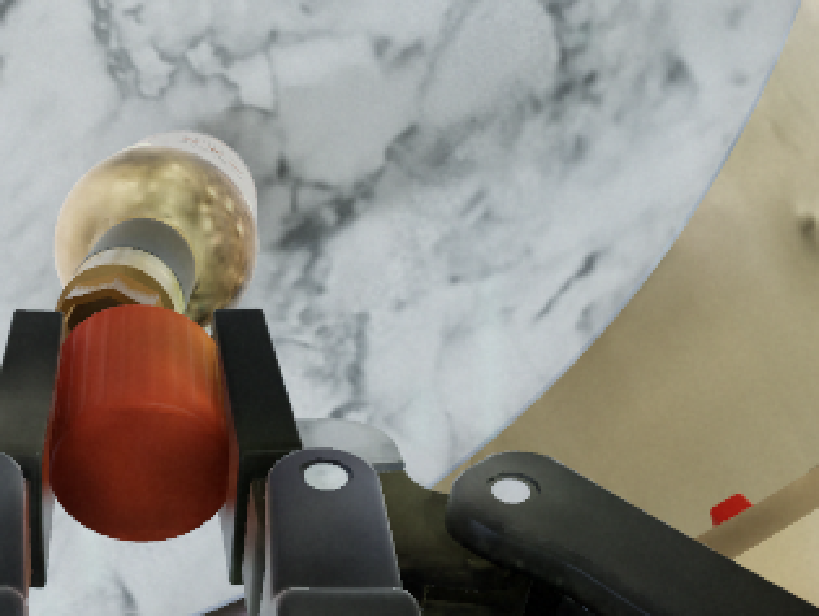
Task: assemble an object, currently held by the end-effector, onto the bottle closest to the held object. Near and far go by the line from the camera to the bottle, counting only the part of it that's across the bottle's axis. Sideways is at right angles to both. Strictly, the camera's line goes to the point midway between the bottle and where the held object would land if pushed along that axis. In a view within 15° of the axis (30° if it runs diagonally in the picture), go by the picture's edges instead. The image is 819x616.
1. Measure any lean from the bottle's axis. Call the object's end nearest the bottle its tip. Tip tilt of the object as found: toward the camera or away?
As found, the tip is tilted 11° toward the camera.
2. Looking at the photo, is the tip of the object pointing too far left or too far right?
It's pointing too far left.
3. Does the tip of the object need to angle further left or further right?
Further right
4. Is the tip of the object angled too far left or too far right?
Too far left
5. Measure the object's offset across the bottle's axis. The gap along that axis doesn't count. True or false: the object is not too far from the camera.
True
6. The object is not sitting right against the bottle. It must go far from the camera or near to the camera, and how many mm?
Far from the camera, by 3.0 mm.
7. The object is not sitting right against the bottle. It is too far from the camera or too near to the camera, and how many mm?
Too near to the camera, by 3.0 mm.
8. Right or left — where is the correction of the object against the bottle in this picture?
Left
